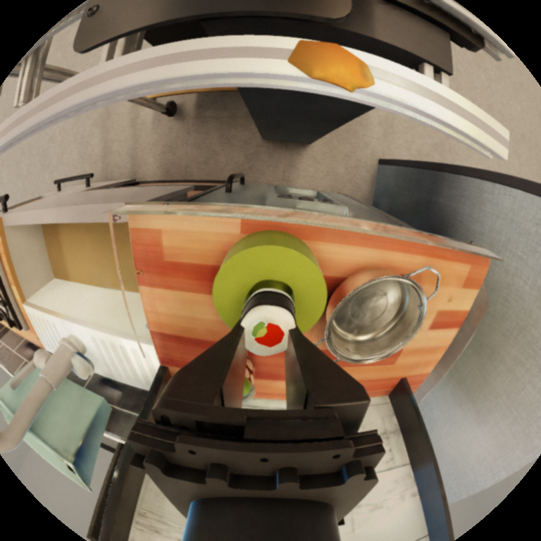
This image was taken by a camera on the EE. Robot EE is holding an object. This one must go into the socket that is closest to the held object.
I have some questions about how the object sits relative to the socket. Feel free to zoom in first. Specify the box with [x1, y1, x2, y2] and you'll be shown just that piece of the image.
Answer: [210, 270, 320, 380]
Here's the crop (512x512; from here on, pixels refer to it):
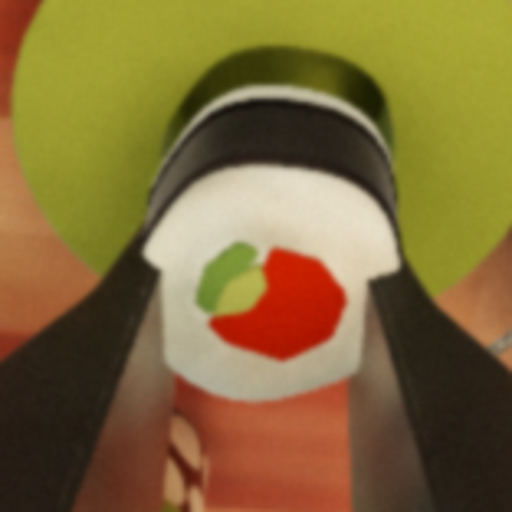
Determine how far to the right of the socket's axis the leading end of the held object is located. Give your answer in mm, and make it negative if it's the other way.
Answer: -0.4
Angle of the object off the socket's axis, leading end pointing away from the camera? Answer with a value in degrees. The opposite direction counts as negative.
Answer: 11
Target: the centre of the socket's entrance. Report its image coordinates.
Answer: (277, 145)
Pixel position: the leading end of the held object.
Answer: (272, 190)
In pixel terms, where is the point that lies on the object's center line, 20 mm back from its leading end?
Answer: (267, 257)
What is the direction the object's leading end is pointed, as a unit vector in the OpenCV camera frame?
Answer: [0.02, -0.26, 0.97]
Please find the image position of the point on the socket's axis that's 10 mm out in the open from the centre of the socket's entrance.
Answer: (275, 184)
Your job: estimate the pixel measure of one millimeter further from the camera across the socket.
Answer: 5.4
